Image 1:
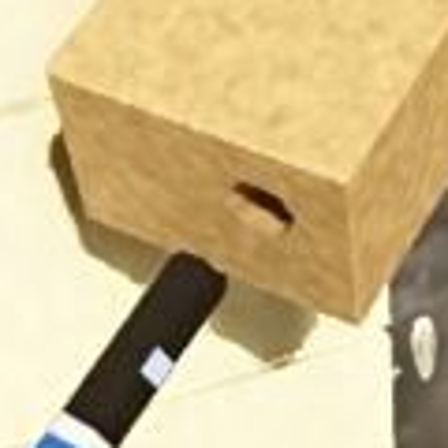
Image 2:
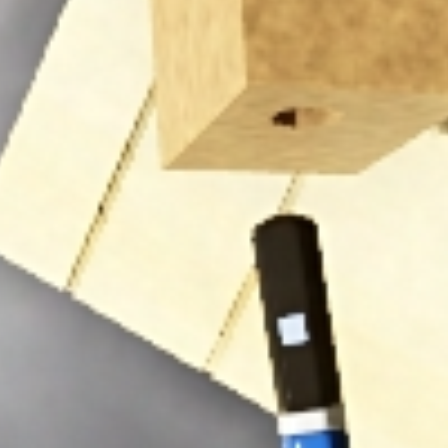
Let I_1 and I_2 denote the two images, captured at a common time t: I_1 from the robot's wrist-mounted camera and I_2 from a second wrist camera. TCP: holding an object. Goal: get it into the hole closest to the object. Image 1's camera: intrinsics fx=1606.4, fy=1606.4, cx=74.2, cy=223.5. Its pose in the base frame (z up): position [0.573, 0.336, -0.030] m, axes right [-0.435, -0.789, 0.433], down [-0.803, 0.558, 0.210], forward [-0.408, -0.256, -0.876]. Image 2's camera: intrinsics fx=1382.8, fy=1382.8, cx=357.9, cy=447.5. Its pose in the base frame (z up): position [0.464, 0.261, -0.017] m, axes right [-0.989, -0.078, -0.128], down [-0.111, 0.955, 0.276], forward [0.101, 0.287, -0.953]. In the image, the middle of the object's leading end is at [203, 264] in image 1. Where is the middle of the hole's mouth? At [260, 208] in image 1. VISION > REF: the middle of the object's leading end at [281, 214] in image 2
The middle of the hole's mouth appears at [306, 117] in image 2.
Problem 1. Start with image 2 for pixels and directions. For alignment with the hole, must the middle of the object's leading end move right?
yes
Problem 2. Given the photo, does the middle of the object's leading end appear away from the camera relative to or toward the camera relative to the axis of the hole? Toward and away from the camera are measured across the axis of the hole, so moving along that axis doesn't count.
toward
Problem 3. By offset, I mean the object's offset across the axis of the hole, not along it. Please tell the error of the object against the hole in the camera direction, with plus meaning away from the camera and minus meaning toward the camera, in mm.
-1.1 mm
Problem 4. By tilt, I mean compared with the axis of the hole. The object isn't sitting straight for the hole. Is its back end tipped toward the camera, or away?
Away
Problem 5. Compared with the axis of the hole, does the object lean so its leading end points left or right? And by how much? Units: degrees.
left, 5°
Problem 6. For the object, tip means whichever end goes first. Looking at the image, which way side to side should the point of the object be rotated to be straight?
Right
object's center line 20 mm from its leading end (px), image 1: [101, 411]
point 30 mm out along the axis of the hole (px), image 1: [121, 413]
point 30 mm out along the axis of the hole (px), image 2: [322, 370]
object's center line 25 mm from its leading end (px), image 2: [313, 426]
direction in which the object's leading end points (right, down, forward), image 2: [-0.15, -0.99, -0.07]
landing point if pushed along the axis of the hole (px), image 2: [275, 116]
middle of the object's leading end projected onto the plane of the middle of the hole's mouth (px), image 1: [255, 188]
